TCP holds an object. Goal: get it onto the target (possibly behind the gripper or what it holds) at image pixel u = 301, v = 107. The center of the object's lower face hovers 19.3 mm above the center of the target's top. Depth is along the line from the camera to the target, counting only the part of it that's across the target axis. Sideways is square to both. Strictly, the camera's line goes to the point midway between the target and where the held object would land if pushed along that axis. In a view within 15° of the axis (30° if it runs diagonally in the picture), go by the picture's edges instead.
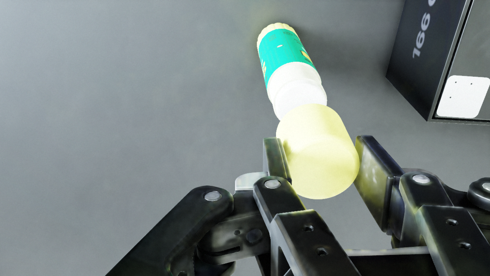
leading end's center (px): [309, 134]
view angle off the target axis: 27°
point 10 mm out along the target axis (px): [305, 116]
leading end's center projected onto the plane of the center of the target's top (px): [302, 115]

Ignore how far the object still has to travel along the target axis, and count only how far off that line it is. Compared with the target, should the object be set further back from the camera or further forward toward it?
Further forward

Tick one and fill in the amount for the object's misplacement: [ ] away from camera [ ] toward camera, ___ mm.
Away from camera, 4.4 mm

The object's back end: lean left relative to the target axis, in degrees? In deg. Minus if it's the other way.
1

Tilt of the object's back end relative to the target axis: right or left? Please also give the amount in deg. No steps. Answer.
1° left
